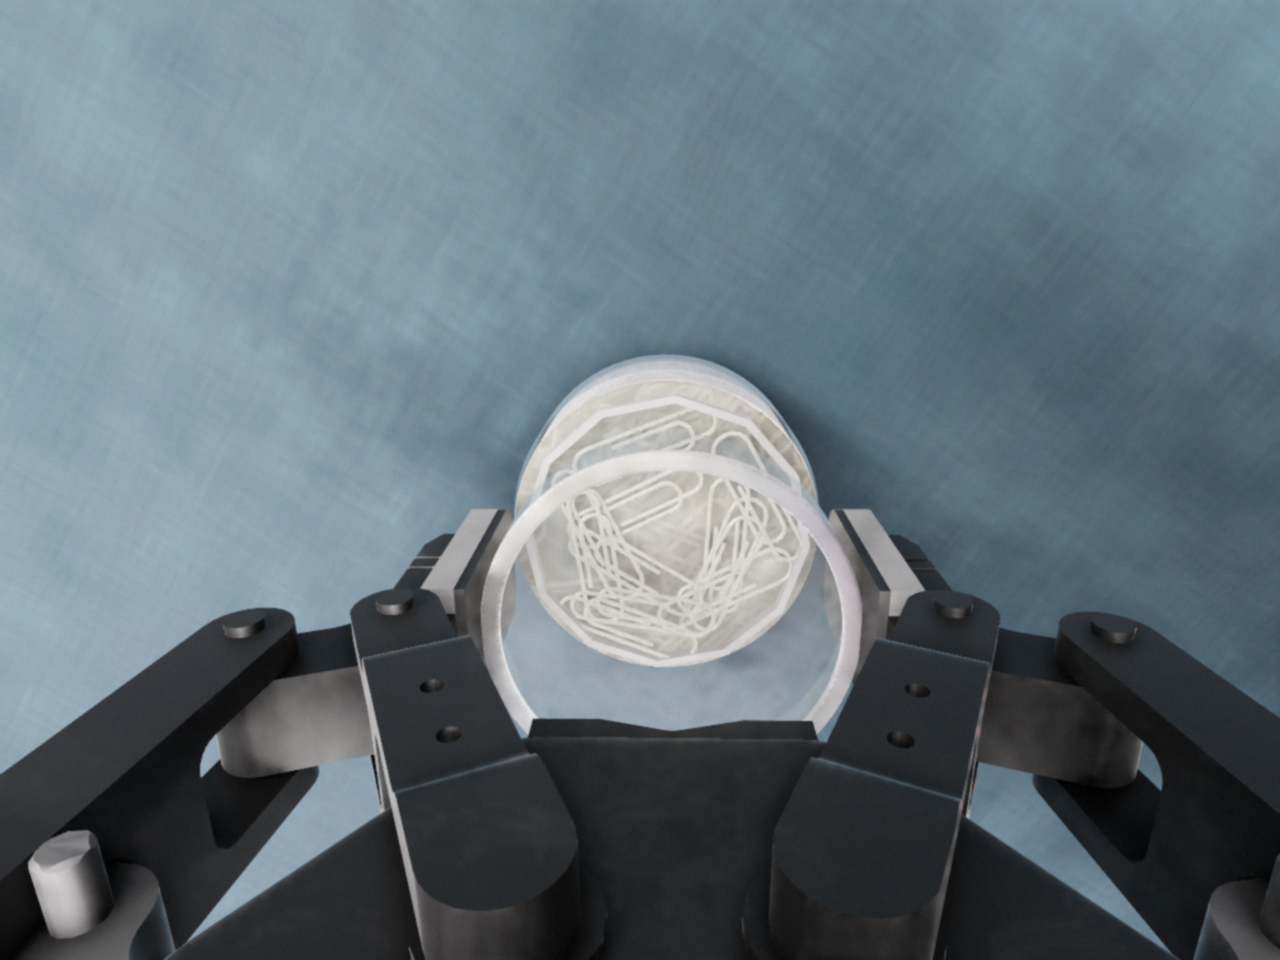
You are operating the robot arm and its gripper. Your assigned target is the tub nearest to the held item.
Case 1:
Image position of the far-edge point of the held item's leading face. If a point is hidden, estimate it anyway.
(672, 750)
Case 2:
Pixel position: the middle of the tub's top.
(666, 538)
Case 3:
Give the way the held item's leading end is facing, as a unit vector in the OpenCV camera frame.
[0.03, -0.31, 0.95]
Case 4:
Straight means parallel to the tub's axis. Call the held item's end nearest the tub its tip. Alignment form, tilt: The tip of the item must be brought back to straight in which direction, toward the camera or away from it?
The tip must be brought back 2° away from the camera.
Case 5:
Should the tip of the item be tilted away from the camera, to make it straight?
Yes
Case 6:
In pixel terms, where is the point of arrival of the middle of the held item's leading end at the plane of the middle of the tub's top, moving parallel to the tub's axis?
(668, 568)
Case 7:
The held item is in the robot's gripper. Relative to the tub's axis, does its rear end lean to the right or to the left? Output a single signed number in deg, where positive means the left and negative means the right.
0
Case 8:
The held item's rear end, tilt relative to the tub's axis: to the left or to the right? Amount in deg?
0 deg
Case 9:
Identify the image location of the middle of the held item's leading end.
(669, 601)
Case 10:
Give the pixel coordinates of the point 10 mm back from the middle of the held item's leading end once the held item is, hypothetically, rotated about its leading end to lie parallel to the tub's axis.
(670, 628)
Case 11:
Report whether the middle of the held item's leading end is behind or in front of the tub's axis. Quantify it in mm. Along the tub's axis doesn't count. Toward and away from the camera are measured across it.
Behind, 6.2 mm
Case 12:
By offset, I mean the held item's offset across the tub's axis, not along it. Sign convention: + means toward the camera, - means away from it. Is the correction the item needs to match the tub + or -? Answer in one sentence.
The correction is +.
